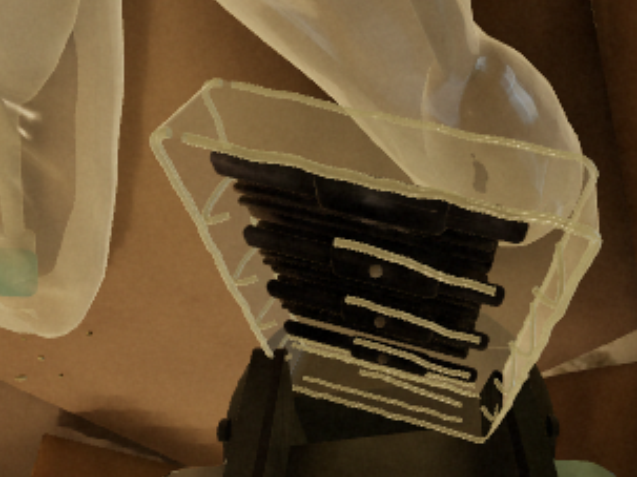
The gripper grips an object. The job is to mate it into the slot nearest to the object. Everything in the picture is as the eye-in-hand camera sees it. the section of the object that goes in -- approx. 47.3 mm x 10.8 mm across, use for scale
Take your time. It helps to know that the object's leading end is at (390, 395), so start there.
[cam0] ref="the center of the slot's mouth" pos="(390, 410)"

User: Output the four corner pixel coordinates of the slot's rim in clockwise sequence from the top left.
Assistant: (288, 397), (484, 377), (495, 423), (285, 446)
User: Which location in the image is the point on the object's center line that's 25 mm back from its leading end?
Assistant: (388, 350)
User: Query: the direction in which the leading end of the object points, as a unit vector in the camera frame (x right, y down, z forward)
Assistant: [-0.03, 0.51, 0.86]
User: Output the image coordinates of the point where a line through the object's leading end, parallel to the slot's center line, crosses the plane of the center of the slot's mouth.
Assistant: (391, 410)
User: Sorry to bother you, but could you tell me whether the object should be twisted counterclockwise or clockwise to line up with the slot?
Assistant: Counterclockwise
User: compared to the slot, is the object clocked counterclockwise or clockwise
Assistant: clockwise
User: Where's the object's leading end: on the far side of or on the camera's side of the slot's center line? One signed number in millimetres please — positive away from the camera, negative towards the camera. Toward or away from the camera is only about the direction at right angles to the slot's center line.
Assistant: -0.1
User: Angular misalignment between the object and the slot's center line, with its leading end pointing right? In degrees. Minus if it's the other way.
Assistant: 0
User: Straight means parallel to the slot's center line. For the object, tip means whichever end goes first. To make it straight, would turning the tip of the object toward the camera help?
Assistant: Yes
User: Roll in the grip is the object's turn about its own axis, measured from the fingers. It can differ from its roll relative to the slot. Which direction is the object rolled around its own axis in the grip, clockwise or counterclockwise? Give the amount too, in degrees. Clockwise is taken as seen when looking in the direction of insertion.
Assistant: Clockwise, 18 deg
